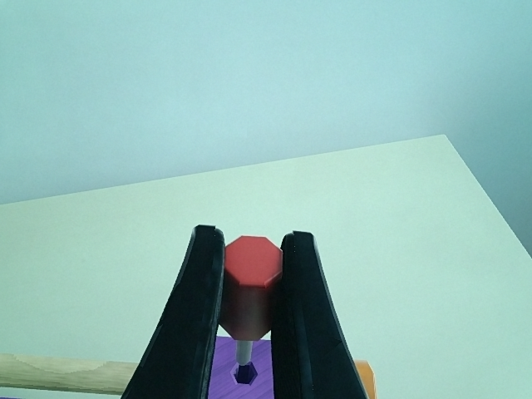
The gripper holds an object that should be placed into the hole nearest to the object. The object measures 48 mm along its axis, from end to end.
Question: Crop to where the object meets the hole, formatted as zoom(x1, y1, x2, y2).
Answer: zoom(180, 289, 290, 399)
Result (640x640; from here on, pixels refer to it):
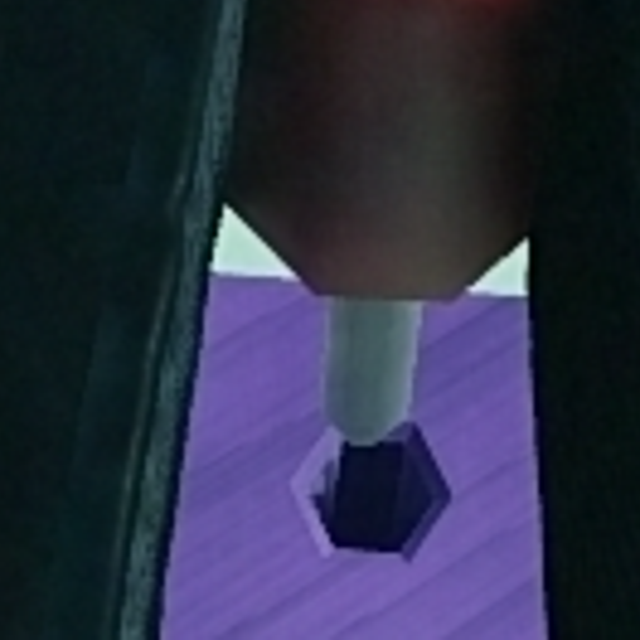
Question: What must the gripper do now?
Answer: Swing the object's top 3.8° toward the camera, pivoting on its lower end. Move the object 0.9 mm right and 1.8 mm away from the camera. Then slide it straight in.
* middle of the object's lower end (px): x=362, y=426
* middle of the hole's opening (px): x=370, y=489
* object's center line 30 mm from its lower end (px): x=396, y=87
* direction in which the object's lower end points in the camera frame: [-0.08, 0.67, 0.73]
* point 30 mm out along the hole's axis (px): x=410, y=233
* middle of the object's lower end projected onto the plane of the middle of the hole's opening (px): x=348, y=521
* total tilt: 3.9°
